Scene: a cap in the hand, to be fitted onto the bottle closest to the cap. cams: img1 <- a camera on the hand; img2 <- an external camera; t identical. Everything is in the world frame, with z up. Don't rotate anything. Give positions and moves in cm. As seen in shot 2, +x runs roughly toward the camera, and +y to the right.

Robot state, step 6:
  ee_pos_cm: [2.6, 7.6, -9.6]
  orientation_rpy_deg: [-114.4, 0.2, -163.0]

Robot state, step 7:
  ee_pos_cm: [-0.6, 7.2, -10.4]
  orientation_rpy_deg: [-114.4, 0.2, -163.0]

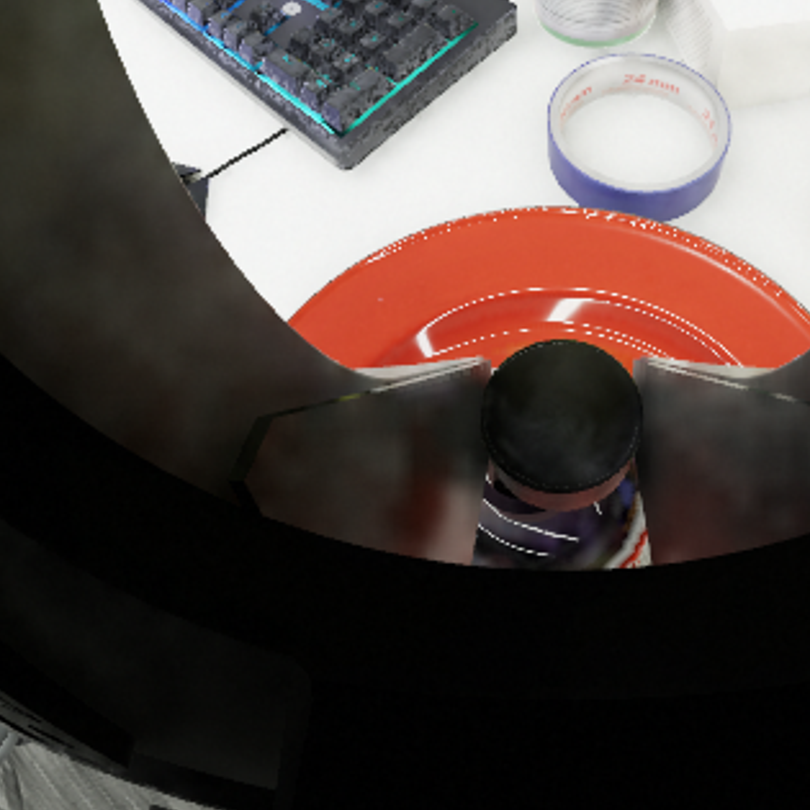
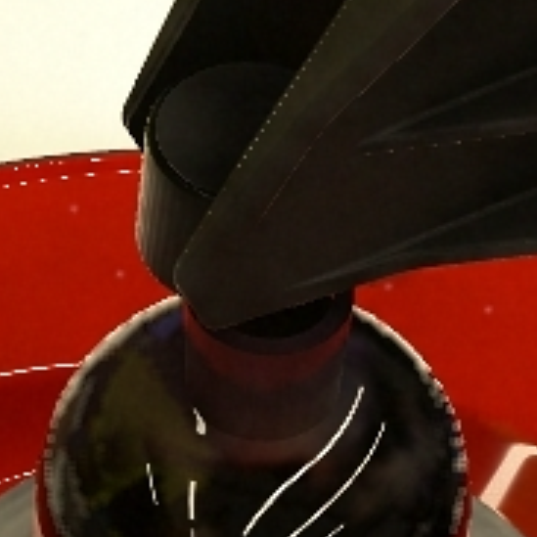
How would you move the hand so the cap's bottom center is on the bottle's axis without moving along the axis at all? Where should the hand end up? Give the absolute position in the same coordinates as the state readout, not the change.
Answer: [0.0, 7.6, -10.4]
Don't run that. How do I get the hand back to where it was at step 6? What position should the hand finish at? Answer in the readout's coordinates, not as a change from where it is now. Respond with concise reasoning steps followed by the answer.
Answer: Now at [-0.6, 7.2, -10.4]
Move by [3.2, 0.4, 0.8]
x: -0.6 + 3.2 = 2.6
y: 7.2 + 0.4 = 7.6
z: -10.4 + 0.8 = -9.6
Answer: [2.6, 7.6, -9.6]
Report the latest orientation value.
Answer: [-114.4, 0.2, -163.0]
